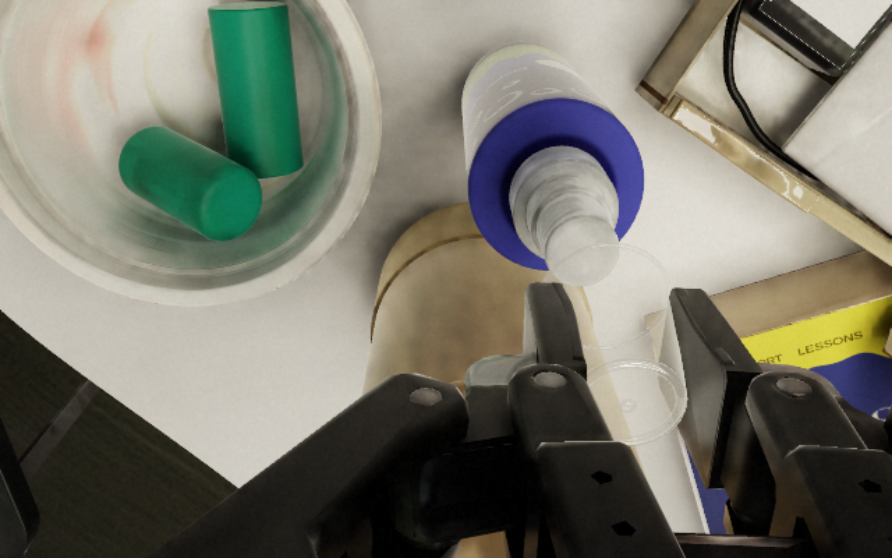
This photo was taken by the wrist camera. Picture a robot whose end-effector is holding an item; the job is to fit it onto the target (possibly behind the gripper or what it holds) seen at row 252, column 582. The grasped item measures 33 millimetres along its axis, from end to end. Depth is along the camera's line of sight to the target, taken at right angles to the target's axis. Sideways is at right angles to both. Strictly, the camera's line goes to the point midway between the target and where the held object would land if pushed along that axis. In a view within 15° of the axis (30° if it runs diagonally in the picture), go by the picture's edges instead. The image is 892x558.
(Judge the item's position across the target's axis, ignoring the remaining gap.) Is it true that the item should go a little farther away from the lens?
No
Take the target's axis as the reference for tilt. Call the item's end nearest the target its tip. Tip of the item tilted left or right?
Right
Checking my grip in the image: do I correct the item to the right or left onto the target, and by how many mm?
Left, 0.7 mm
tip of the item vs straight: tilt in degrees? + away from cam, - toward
-11°
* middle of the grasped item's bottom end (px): [604, 297]
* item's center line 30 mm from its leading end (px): [625, 394]
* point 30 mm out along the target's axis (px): [603, 305]
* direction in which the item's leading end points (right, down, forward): [0.02, -0.57, 0.82]
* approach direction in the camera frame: [0.00, -0.38, 0.93]
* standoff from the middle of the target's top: 20.5 mm
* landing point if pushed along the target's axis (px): [589, 262]
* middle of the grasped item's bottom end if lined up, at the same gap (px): [596, 286]
